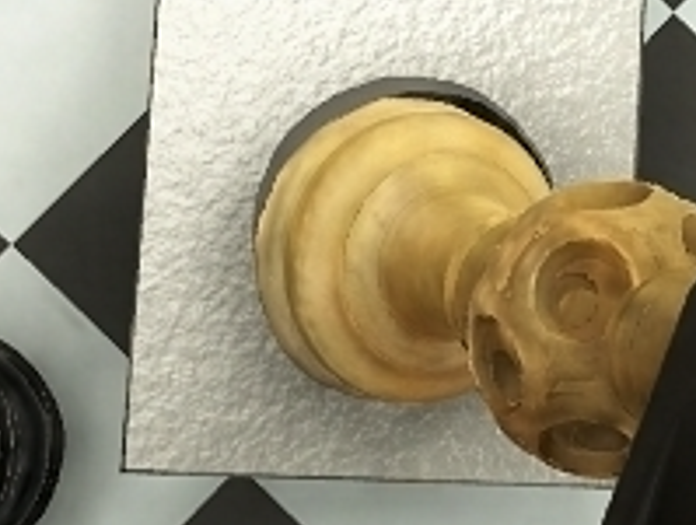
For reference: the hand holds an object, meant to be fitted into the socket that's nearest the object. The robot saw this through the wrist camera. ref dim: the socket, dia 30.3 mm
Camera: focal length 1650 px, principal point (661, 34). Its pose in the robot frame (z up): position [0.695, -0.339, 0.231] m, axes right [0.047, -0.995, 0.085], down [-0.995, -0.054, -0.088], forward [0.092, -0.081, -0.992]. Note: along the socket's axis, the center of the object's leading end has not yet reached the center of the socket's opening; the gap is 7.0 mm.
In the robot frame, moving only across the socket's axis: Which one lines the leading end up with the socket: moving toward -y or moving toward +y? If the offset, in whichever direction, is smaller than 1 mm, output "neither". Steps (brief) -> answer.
Move to the right ≈ 0.3 mm, along [0.05, -1.00, 0.00]
Move toward the bottom of the picture ≈ -1.7 mm, along [-1.00, -0.05, 0.00]
y: 0.3 × -1.0 + -1.7 × -0.05 = -0.2 mm
Answer: neither
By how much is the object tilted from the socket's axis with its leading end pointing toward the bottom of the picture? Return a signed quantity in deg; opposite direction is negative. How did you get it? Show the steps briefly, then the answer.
Leading end at (396, 247)
30 mm back along its center line: (540, 293)
If it were straight, that would be at (368, 262)
The difference has a component of 34.0 px toward the bottom of the picture
At about 12.81 px/mm, that's 34.0 / 12.81 = 2.7 mm
Its back end leans asin(2.7 / 30) = 5° that way, so its leading end points toward the top of the picture
Answer: -5
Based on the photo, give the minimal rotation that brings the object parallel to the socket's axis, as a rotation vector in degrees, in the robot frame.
[-27, 4, 0]
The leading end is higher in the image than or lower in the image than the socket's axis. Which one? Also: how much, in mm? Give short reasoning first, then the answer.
Leading end at (396, 247), socket at (405, 227)
Gap along the axis ≈ 7.0 mm
Pushed straight in, it lands at (402, 244)
Its miss has a component of 16.8 px toward the bottom of the picture
Scale that way ≈ 10.09 px/mm
Offset = 16.8 / 10.09 = 1.7 mm
Answer: lower, 1.7 mm
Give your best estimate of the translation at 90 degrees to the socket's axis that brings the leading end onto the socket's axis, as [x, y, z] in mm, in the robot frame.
[1.7, -0.2, 0.0]
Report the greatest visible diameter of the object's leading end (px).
306 px
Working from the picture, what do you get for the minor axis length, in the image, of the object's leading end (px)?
272 px
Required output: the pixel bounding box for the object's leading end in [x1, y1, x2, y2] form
[252, 98, 530, 397]
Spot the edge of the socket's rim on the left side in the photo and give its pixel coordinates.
(248, 228)
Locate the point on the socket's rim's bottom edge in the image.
(403, 384)
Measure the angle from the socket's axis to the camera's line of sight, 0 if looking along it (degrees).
4°
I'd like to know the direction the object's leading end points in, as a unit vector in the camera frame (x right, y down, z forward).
[-0.52, -0.01, 0.85]
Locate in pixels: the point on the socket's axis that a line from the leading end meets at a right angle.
(400, 229)
